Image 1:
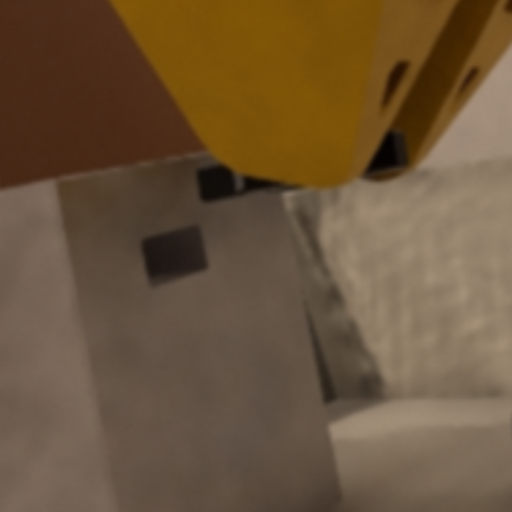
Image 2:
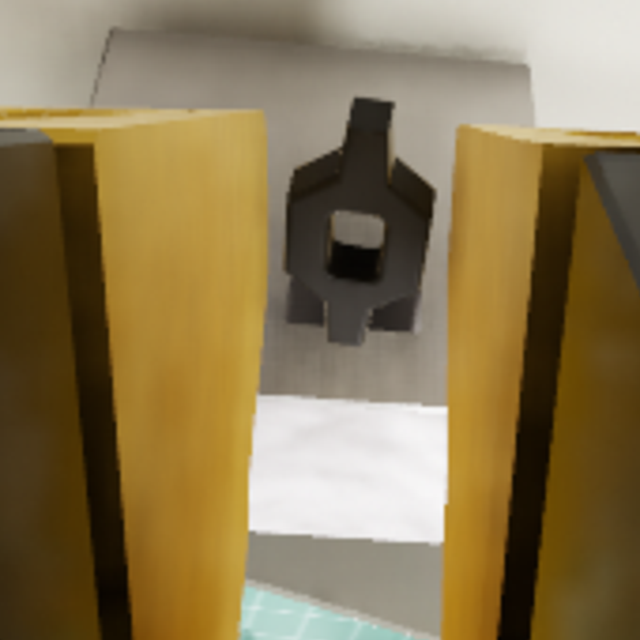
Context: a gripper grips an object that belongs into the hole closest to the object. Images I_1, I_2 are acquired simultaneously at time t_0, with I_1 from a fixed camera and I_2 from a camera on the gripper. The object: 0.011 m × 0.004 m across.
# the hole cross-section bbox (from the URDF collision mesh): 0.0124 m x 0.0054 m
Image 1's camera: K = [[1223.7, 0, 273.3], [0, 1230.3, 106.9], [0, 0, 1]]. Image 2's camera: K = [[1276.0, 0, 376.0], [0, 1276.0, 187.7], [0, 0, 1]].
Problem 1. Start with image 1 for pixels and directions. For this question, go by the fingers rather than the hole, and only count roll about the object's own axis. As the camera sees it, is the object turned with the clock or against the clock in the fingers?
with

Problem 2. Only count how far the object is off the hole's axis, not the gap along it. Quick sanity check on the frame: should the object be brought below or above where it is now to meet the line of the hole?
Below

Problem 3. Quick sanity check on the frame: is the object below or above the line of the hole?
Above

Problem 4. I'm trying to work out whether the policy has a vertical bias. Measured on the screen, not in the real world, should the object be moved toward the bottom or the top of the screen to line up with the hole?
Bottom

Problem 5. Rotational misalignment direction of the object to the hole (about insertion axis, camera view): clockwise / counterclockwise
clockwise
